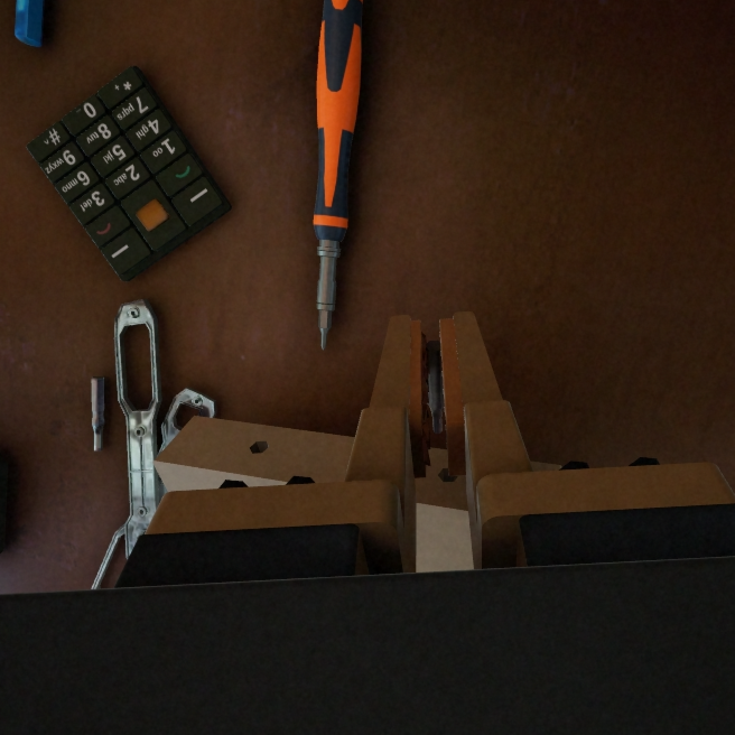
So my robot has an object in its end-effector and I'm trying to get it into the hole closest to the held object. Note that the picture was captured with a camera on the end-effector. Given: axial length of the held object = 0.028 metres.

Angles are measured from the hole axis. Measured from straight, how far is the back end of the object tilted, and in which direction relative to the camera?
7°, toward the camera
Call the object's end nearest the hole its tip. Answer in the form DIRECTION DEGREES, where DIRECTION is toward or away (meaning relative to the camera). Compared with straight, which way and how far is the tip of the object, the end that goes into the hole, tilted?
away 7
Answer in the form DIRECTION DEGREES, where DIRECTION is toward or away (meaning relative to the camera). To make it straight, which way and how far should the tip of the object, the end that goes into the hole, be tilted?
toward 7
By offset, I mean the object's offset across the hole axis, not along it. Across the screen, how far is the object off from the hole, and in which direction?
2.0 mm to the left
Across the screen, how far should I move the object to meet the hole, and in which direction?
2.0 mm to the right
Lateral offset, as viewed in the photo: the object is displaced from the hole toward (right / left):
Left
